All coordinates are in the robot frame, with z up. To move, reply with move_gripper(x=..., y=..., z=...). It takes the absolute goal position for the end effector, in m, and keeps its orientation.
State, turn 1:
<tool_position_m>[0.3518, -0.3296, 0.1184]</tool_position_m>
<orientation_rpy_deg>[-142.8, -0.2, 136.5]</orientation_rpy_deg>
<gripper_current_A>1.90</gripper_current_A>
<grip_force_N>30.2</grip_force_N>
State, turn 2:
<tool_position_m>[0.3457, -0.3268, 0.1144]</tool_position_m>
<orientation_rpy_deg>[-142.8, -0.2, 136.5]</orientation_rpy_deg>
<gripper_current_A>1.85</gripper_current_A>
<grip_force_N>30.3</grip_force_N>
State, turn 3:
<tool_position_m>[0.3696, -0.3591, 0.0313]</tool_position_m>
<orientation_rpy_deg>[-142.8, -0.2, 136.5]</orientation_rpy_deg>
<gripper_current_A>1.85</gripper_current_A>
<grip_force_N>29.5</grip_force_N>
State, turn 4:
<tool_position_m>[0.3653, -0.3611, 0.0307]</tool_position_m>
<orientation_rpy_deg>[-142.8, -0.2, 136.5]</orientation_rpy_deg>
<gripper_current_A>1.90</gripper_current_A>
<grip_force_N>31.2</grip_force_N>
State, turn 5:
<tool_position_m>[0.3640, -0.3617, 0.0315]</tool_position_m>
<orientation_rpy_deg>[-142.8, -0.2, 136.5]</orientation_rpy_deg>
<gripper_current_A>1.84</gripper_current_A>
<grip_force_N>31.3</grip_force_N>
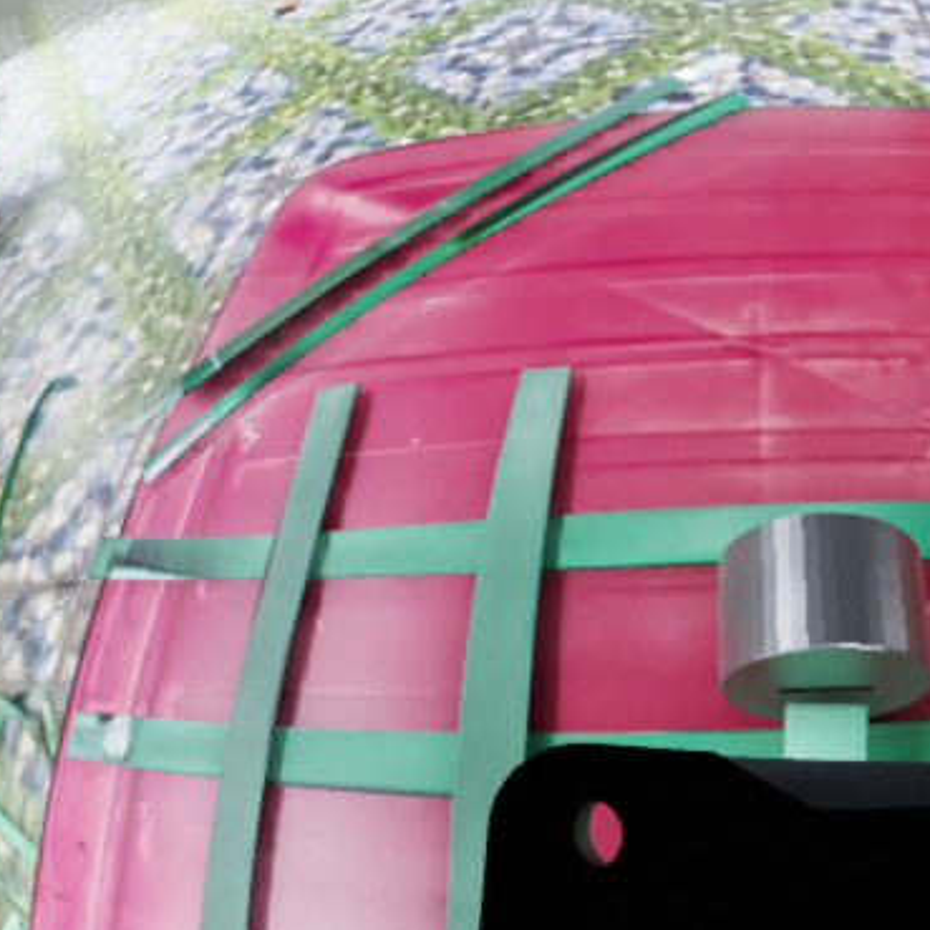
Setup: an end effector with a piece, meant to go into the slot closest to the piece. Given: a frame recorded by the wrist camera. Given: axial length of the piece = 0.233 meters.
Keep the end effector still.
move_gripper(x=0.3640, y=-0.3617, z=0.0315)
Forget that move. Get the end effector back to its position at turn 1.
move_gripper(x=0.3518, y=-0.3296, z=0.1184)
